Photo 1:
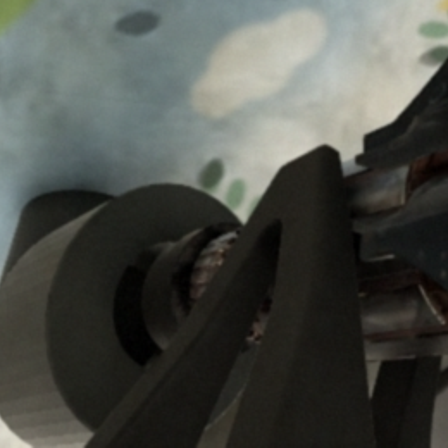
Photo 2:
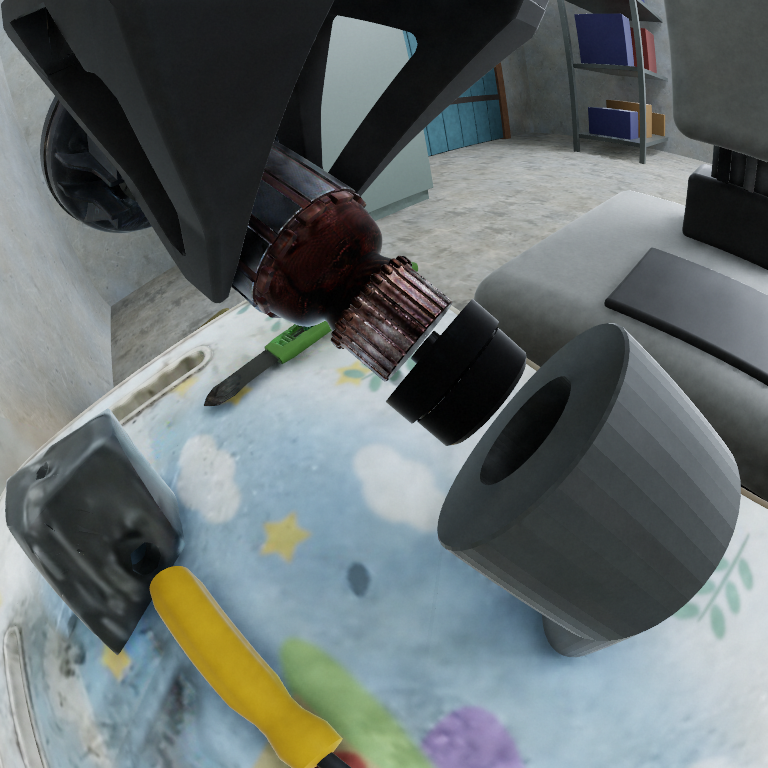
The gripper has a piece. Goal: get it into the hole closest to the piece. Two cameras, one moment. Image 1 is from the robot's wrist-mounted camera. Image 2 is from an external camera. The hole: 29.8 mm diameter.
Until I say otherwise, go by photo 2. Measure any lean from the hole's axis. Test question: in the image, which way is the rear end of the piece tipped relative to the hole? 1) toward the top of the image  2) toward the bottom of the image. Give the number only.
1
